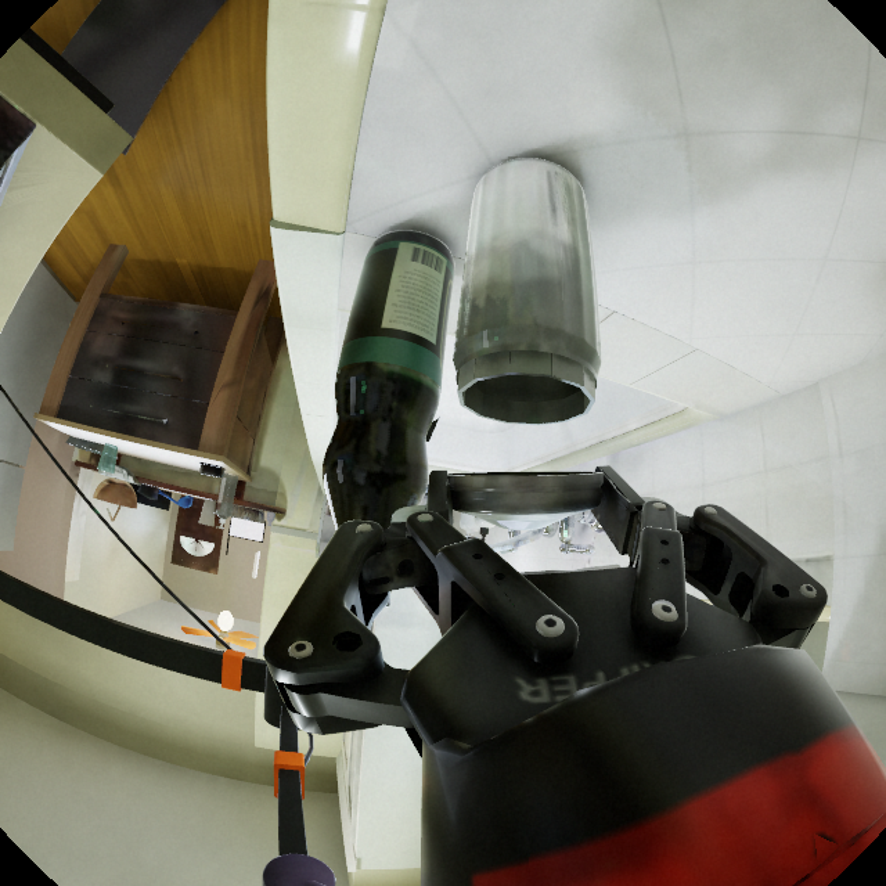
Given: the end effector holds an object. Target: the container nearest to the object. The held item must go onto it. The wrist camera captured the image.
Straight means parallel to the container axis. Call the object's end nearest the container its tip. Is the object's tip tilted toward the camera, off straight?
Yes.

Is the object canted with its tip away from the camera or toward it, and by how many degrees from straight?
Tip toward the camera, 13.0°

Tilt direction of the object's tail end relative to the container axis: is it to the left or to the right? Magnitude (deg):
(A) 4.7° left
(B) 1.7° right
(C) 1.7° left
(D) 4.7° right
D

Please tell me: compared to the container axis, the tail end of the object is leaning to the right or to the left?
Right

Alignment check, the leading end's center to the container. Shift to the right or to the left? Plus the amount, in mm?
Left, 0.6 mm

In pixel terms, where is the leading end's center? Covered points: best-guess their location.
[522, 473]

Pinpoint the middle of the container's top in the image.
[525, 403]

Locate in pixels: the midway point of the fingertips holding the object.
[519, 483]

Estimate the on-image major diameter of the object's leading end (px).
161 px

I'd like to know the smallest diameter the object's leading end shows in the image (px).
5 px

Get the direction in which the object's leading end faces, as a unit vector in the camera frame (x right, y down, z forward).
[-0.01, -1.00, 0.05]

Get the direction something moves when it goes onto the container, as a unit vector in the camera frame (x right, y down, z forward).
[0.12, -0.96, 0.25]

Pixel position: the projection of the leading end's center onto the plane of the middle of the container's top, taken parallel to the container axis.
[526, 403]
